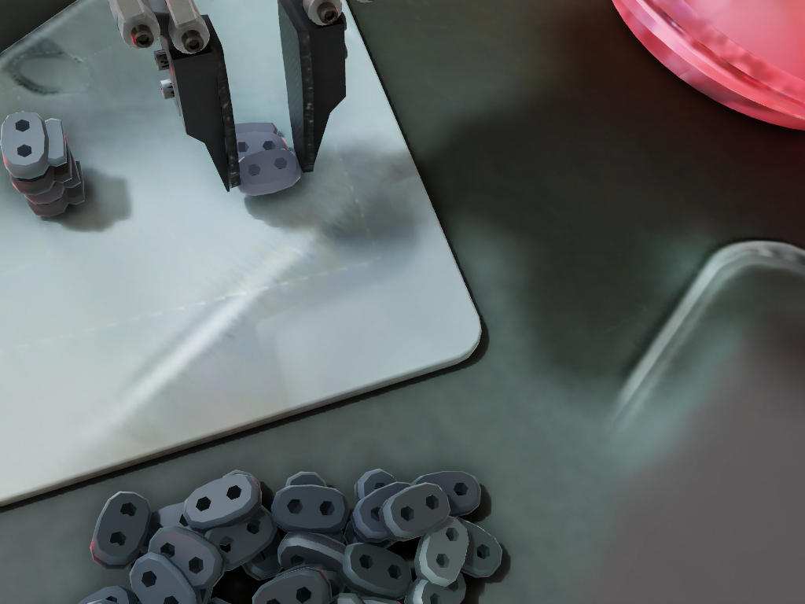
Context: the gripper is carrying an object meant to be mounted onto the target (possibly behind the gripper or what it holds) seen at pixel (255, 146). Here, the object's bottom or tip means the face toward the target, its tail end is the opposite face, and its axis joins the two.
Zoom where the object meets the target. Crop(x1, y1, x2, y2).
crop(180, 90, 340, 250)
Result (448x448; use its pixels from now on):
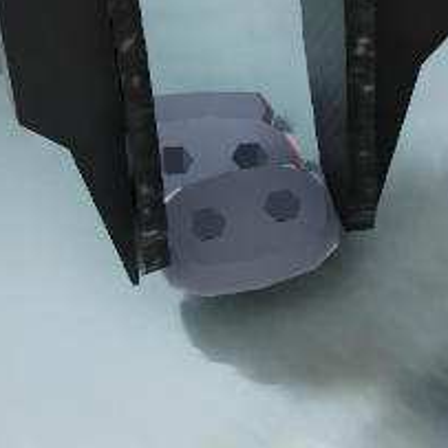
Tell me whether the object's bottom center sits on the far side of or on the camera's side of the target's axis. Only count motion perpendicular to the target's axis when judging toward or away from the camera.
Camera's side
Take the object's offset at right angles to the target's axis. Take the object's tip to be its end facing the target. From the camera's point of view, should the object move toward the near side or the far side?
Toward the far side.
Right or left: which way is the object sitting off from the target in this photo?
right
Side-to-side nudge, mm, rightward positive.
-4.1 mm
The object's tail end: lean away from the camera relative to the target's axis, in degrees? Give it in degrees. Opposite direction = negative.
-3
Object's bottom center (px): (243, 245)
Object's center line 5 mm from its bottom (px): (244, 224)
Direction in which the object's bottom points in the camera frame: [-0.15, 0.37, 0.92]
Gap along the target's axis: 2.8 mm
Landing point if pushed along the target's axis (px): (243, 257)
